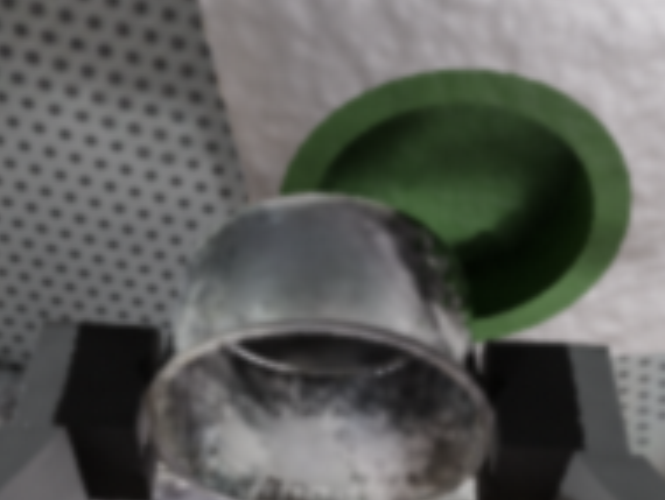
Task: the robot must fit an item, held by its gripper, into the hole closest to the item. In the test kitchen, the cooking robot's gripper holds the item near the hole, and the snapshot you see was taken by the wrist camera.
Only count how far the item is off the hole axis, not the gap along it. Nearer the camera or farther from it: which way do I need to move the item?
Farther from it.
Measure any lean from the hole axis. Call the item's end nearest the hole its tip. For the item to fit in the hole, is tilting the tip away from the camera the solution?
Yes
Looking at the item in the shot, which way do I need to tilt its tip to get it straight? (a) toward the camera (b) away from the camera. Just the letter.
b
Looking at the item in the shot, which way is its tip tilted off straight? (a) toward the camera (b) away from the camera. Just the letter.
a
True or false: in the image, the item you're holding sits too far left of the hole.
True
